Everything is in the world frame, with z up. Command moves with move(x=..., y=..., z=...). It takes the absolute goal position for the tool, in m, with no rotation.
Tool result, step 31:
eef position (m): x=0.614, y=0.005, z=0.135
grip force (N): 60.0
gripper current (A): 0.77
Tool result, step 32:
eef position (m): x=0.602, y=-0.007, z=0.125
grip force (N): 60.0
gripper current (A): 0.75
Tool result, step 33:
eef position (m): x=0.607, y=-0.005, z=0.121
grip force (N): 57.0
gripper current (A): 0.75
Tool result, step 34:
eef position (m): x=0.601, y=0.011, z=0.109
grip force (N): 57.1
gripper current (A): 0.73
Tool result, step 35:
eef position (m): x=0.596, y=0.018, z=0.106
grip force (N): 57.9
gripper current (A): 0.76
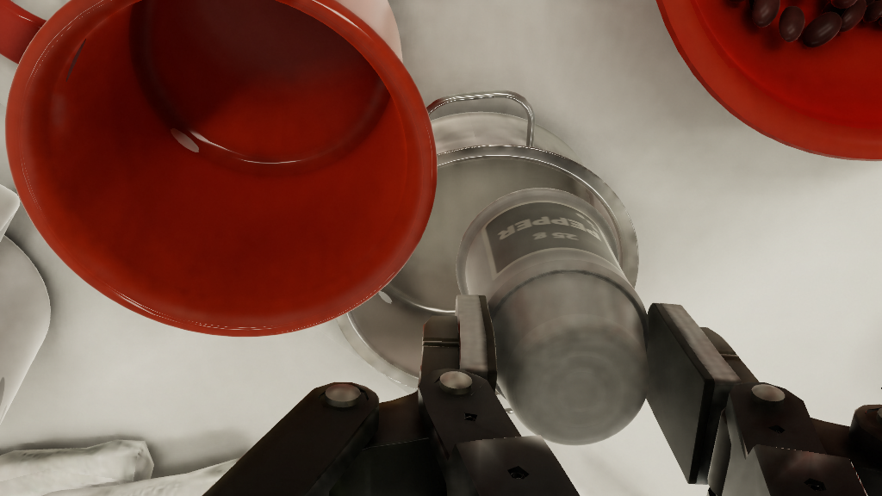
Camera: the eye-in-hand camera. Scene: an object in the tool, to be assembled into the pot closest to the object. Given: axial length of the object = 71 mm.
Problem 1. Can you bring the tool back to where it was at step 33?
move(x=0.607, y=-0.005, z=0.121)
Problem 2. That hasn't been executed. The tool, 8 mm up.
move(x=0.596, y=0.018, z=0.114)
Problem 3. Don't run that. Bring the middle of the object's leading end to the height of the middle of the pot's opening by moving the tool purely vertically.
move(x=0.596, y=0.018, z=0.090)
